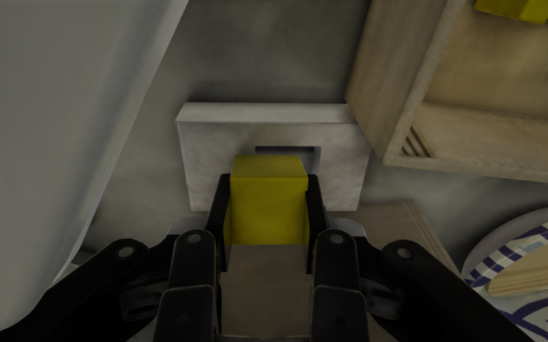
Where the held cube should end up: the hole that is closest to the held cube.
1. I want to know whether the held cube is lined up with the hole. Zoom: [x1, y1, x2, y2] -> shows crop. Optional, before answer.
[170, 110, 370, 310]
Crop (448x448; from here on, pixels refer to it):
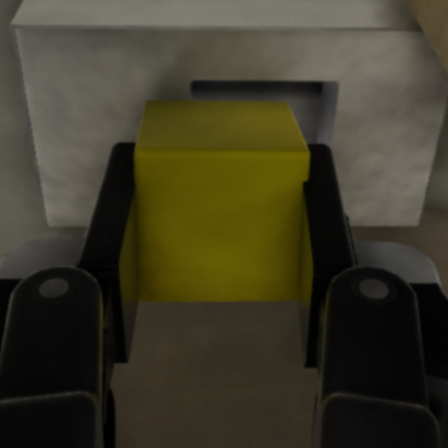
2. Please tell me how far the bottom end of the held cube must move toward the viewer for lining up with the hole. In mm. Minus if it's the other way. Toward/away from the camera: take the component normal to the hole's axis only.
1.2
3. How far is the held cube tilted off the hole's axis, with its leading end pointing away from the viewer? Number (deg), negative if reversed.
14
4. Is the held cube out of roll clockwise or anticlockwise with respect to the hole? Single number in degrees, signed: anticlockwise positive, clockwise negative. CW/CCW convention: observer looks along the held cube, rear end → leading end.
-1
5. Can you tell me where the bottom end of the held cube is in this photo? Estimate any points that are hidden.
(215, 166)
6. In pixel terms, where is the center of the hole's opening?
(261, 142)
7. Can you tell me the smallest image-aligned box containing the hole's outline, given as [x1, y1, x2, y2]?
[189, 80, 339, 197]
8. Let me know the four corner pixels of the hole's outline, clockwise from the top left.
(189, 80), (339, 81), (325, 197), (191, 197)
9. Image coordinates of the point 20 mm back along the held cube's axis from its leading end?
(219, 205)
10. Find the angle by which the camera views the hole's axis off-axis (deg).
35°
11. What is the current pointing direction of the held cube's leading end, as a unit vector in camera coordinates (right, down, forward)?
[-0.06, -0.34, 0.94]
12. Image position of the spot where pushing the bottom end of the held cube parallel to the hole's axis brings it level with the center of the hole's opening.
(215, 150)
